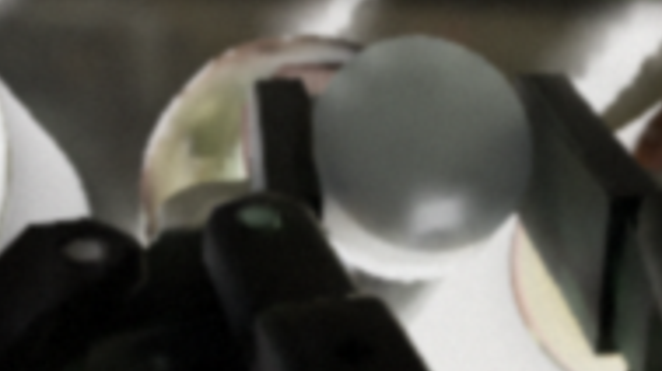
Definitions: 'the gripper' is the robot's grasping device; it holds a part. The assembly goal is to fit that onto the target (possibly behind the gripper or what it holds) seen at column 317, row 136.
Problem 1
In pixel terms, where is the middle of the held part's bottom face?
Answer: (401, 173)

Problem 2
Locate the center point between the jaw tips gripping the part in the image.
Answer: (406, 134)

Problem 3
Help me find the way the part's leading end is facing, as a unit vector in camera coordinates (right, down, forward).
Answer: [-0.02, 0.43, 0.90]

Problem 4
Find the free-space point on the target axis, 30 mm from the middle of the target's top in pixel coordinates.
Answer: (330, 95)

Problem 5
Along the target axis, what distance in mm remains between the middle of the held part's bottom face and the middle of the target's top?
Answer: Can't tell exactly from nearly end-on: probably 0 to 10 mm. A side view would settle it.

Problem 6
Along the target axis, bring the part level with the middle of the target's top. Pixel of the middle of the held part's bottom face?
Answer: (396, 180)

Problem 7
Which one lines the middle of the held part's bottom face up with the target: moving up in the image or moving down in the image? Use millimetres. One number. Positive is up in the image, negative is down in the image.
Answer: 7

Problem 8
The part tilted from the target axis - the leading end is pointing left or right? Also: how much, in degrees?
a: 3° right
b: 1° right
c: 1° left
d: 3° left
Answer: d

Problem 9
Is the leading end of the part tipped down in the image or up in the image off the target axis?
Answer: Down
